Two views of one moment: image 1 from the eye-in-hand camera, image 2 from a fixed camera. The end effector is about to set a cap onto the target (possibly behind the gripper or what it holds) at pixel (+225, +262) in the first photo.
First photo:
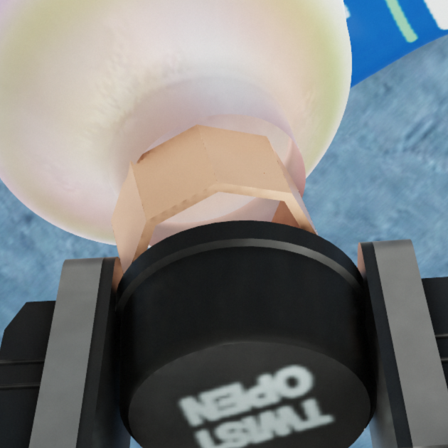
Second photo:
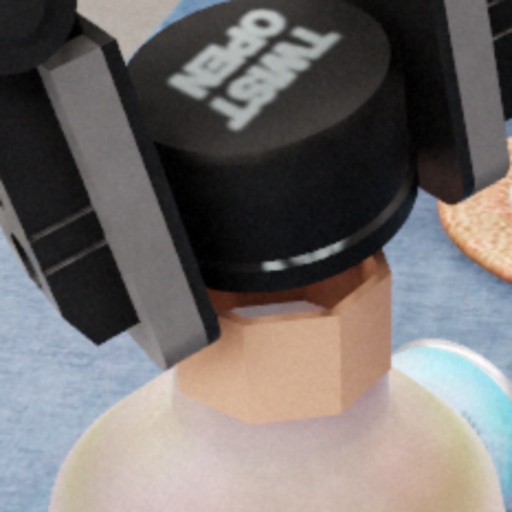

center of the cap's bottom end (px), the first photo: (241, 308)
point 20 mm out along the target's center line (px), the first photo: (260, 366)
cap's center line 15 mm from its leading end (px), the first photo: (245, 403)
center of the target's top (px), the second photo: (276, 260)
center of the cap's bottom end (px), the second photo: (274, 191)
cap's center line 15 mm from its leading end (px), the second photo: (251, 83)
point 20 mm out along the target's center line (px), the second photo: (268, 105)
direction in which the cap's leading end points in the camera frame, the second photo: [0.17, 0.74, 0.65]
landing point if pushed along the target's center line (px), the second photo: (278, 260)
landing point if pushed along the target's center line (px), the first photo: (226, 262)
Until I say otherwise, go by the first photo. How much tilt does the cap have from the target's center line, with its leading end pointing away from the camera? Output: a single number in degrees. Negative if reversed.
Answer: -4
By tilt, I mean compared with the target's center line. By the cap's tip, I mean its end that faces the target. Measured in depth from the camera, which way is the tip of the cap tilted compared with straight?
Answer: Toward the camera
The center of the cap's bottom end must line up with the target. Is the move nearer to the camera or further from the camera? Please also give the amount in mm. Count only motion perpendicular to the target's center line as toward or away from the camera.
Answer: nearer, 0.1 mm
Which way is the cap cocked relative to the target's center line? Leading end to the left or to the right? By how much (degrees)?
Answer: right, 12°
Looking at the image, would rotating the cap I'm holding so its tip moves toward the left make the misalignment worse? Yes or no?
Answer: No
